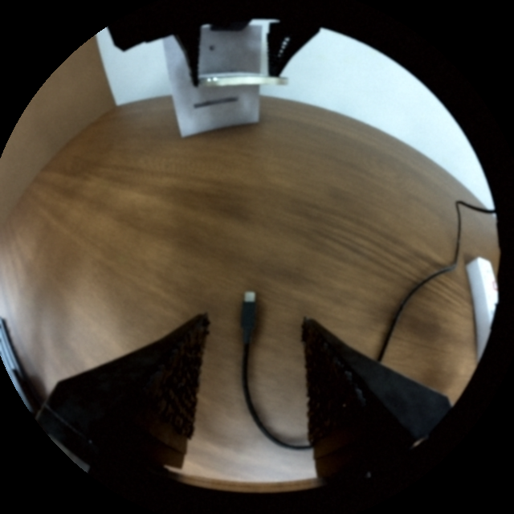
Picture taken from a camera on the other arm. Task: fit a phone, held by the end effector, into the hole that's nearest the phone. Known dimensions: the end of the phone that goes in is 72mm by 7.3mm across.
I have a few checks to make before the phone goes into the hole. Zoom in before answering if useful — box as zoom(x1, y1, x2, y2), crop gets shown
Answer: zoom(140, 20, 260, 140)
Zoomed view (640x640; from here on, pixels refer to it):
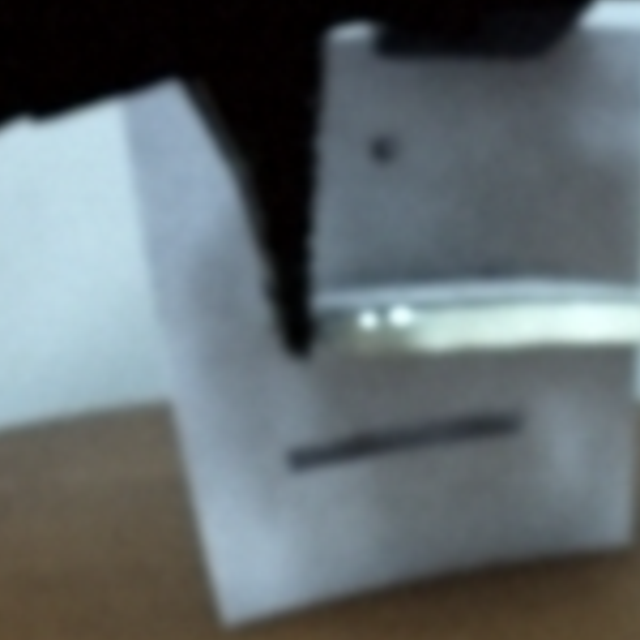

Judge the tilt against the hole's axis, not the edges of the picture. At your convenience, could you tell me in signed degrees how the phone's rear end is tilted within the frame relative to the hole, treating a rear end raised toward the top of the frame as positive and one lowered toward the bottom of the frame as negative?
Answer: +6.0°

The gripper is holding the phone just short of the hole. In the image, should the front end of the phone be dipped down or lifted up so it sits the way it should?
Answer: up

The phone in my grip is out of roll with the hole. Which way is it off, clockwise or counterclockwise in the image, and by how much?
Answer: Clockwise, by 3.4°.

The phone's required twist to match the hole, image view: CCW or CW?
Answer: CCW
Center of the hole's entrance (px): [395, 296]
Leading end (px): [390, 296]
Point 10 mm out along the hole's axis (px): [402, 300]
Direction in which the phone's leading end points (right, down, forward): [-0.37, -0.79, 0.49]
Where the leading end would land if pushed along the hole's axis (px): [390, 296]
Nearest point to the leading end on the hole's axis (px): [395, 296]
